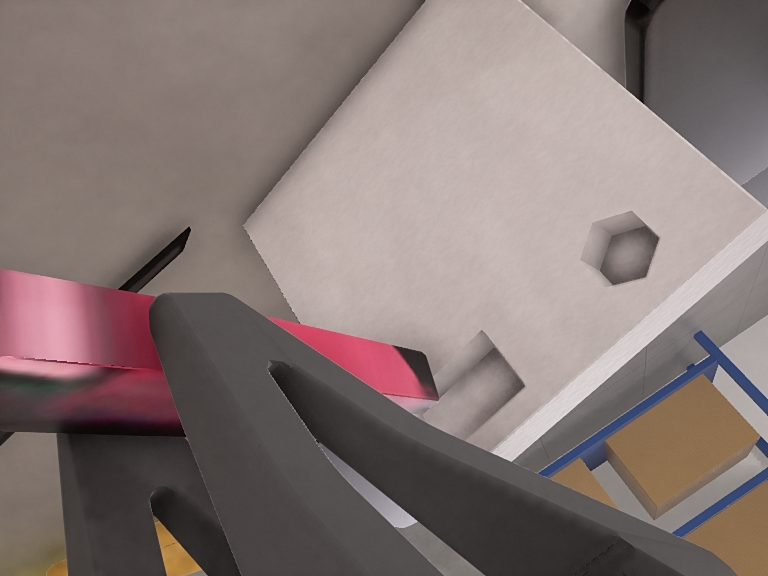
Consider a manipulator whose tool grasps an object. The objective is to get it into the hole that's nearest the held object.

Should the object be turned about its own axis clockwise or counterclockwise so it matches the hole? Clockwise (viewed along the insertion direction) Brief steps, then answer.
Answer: Across its leading end, its midline runs from [384, 374] to [397, 422]
Matched to the hole, that would run from [378, 378] to [403, 418]
So it's rolled about 18° clockwise
=> Counterclockwise
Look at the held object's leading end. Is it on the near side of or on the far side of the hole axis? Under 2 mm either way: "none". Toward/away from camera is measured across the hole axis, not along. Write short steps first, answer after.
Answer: Leading end at [390, 398], hole at [456, 400]
Gap along the axis ≈ 18.1 mm
Pushed straight in, it lands at [439, 402]
Its miss has a component of 17.1 px to the far side
Scale that way ≈ 4.02 px/mm
Offset = 17.1 / 4.02 = 4.3 mm
=> Far side
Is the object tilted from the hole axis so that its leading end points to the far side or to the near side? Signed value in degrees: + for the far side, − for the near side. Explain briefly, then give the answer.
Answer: If it were straight, the object would be seen about 35° from end-on
It's seen about 35° from end-on
Its tail end leans 35 - 35 = 0°
=> 0
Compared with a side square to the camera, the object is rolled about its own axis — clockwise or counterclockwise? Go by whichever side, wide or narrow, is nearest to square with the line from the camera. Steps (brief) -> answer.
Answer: Across its leading end, its midline runs from [384, 374] to [397, 422]
Square to the camera, that would run from [393, 373] to [388, 423]
So it's rolled about 26° counterclockwise
=> Counterclockwise
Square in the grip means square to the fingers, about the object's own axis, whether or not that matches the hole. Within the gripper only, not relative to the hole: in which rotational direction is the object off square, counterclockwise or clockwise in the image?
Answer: Clockwise
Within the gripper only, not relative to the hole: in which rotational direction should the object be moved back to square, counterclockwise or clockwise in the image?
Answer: Counterclockwise
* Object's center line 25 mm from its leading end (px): [305, 389]
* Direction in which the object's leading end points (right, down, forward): [0.58, 0.18, 0.79]
